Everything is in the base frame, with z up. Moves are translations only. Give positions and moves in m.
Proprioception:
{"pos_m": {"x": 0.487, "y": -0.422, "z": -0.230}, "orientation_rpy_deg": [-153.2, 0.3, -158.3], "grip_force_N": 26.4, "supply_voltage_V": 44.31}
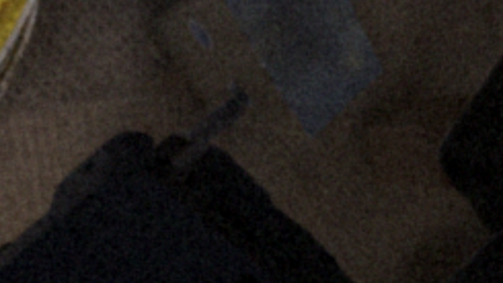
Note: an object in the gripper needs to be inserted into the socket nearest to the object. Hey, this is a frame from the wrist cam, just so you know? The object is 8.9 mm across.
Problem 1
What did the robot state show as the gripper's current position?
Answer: {"x": 0.487, "y": -0.422, "z": -0.230}

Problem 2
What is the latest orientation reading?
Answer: [-153.2, 0.3, -158.3]
